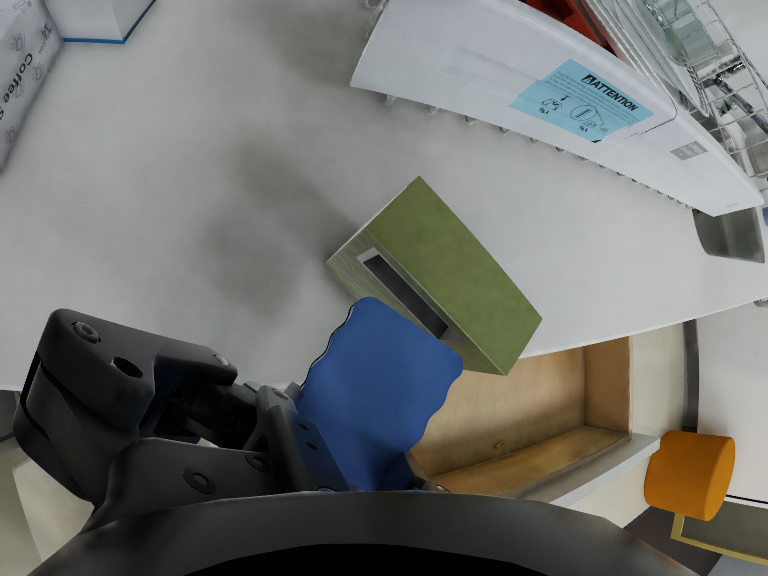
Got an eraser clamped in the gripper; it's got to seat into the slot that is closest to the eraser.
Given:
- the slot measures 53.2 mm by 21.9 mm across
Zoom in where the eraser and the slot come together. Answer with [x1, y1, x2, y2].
[220, 170, 530, 480]
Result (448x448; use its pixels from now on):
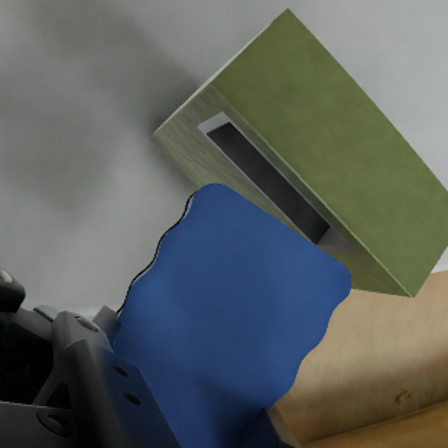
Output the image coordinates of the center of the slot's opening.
[276, 188]
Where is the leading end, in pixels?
[279, 225]
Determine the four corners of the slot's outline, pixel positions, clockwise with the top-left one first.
[205, 133], [228, 119], [349, 246], [315, 245]
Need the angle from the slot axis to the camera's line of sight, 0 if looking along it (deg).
70.0°
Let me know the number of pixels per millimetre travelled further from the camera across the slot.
1.1
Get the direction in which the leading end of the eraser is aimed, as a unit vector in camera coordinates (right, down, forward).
[0.54, -0.81, 0.20]
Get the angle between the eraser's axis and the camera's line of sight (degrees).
80.9°
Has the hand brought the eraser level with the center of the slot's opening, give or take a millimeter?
no
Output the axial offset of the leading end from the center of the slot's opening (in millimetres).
10.5 mm
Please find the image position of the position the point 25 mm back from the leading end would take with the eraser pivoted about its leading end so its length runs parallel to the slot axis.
[224, 291]
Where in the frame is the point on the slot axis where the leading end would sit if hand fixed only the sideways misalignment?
[254, 213]
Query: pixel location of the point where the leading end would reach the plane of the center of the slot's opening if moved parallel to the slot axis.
[300, 199]
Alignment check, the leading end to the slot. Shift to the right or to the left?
left
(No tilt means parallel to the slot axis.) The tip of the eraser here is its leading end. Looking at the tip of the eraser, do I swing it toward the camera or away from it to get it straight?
Away
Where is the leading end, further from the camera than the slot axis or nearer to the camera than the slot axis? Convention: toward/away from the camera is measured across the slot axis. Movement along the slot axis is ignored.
nearer
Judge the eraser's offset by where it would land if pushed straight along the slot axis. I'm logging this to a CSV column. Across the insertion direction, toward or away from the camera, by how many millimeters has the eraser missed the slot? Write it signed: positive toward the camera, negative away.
6.2
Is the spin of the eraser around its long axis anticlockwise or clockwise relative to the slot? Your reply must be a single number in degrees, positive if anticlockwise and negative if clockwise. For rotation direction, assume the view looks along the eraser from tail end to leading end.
9.4
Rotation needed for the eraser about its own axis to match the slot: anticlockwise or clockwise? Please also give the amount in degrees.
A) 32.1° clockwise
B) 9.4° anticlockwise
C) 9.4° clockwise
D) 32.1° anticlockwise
C
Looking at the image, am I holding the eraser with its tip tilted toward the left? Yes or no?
Yes
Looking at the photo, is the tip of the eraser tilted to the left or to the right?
To the left.
